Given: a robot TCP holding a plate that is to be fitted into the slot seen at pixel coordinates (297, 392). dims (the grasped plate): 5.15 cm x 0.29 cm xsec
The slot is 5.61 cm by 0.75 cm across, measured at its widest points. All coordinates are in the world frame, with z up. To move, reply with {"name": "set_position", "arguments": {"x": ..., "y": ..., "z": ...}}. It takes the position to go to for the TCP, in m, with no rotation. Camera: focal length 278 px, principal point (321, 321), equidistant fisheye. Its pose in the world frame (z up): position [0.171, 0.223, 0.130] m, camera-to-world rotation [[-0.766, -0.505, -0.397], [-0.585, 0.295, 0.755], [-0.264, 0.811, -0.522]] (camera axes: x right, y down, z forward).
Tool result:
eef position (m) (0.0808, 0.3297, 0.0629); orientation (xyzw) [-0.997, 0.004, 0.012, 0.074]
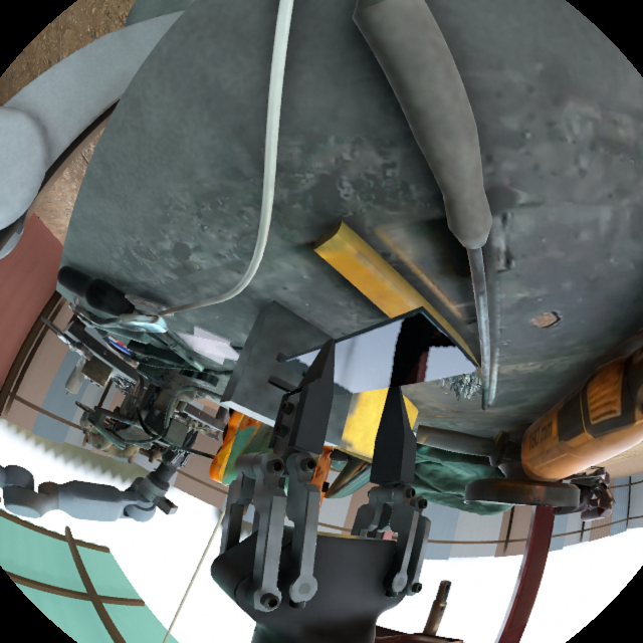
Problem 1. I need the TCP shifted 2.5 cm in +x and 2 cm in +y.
{"name": "set_position", "arguments": {"x": 0.1058, "y": 0.3497, "z": 0.0629}}

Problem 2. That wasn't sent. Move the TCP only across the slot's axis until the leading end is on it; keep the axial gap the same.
{"name": "set_position", "arguments": {"x": 0.0660, "y": 0.3297, "z": 0.0628}}
